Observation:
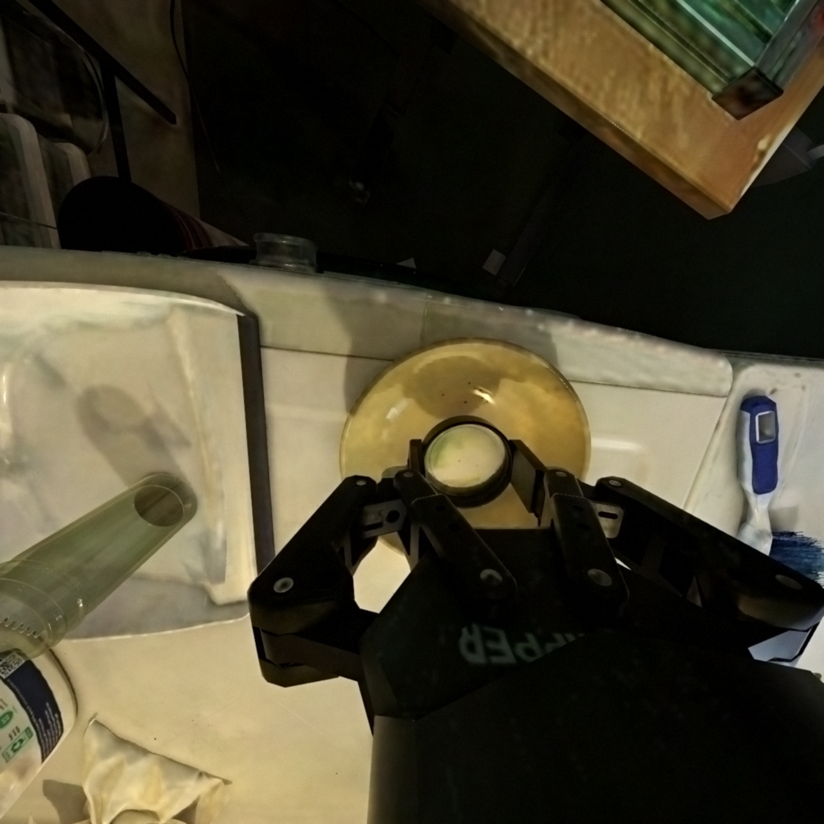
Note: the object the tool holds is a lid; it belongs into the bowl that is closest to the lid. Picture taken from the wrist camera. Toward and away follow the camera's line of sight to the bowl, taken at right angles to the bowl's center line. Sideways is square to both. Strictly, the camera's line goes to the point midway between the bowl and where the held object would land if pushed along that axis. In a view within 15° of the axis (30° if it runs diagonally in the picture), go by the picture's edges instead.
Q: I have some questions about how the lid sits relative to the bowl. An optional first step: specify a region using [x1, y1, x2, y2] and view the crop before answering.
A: [230, 280, 720, 770]
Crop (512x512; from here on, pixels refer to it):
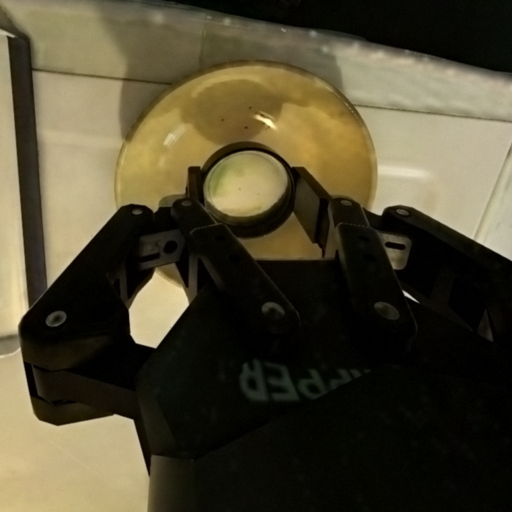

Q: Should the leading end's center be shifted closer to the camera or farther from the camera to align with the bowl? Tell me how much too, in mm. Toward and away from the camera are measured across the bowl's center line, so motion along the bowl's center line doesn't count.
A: 6.5 mm farther

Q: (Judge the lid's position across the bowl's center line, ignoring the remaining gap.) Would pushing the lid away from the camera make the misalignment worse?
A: No

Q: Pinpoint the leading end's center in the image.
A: (243, 185)

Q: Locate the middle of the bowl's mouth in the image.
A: (245, 194)

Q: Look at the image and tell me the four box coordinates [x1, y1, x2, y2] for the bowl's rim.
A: [120, 65, 371, 297]

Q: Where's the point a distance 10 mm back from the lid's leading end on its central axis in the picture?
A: (247, 193)

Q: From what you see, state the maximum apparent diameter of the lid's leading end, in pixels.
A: 93

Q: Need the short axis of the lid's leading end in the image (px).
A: 84

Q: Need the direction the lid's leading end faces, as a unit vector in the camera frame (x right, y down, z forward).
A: [-0.03, -0.27, 0.96]

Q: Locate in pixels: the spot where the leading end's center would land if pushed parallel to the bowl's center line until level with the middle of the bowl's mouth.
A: (242, 183)
